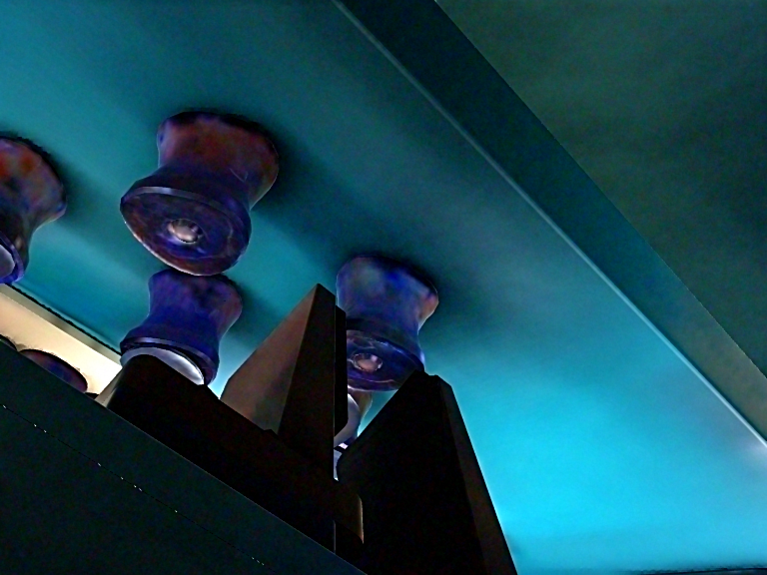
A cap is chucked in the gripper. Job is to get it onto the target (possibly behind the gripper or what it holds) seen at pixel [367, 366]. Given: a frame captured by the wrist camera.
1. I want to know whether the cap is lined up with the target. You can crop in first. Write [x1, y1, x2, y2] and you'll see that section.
[160, 190, 530, 560]
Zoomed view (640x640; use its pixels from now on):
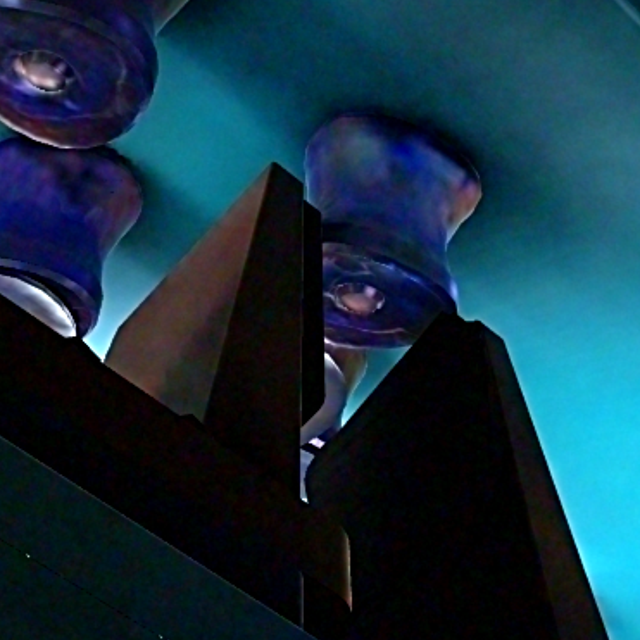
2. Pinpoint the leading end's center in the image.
(258, 385)
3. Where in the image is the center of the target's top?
(358, 305)
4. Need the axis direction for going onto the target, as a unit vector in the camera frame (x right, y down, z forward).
[0.18, -0.78, 0.60]
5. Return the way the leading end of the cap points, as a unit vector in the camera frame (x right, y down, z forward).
[0.12, -0.55, 0.83]
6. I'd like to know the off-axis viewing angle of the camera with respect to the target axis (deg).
59°
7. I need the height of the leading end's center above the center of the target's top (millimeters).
14 mm
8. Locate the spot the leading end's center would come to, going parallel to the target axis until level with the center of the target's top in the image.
(285, 286)
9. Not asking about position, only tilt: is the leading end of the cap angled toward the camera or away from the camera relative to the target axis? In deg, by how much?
away, 18°
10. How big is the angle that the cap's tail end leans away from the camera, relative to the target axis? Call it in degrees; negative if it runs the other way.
-18
